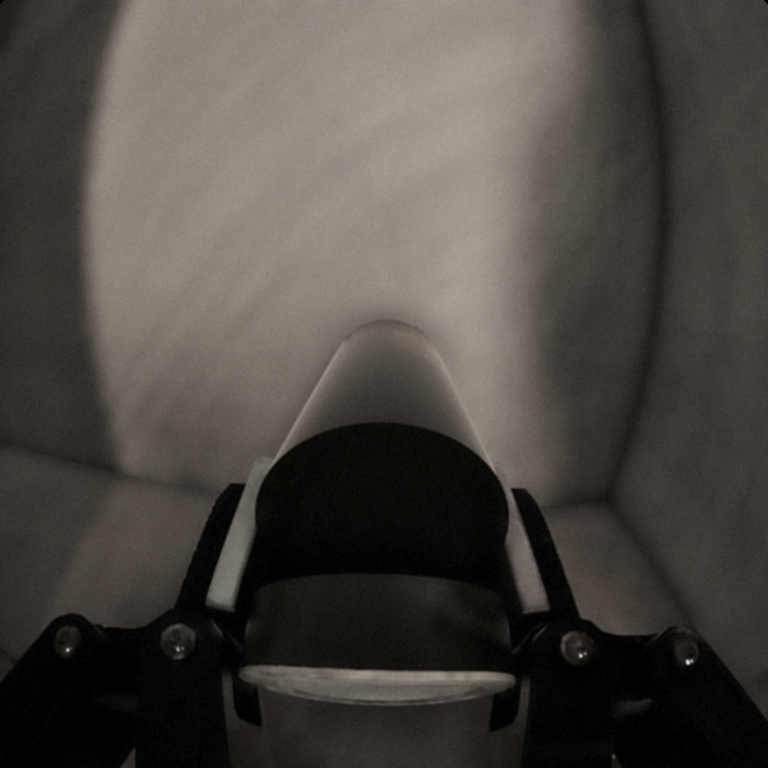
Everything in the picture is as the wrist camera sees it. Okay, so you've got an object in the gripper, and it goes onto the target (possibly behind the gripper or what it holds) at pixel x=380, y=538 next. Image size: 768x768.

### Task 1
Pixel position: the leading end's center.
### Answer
(377, 622)

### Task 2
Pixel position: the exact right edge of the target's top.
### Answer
(506, 539)

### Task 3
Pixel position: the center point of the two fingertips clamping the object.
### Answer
(379, 484)

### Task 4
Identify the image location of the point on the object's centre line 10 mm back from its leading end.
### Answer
(375, 679)

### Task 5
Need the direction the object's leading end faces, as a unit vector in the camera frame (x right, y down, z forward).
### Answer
[0.02, -0.59, 0.80]

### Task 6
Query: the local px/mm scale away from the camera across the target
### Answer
4.6

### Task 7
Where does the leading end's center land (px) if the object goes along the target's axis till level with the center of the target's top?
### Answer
(379, 589)

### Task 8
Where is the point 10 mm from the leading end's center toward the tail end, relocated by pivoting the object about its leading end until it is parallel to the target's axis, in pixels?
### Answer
(375, 673)

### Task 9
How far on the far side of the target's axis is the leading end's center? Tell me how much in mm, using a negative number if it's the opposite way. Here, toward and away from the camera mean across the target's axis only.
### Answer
13

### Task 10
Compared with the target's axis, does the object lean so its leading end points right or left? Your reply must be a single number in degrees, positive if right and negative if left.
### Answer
-0.9

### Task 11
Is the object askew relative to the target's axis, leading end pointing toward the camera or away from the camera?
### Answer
toward

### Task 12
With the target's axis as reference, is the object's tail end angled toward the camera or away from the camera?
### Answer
away
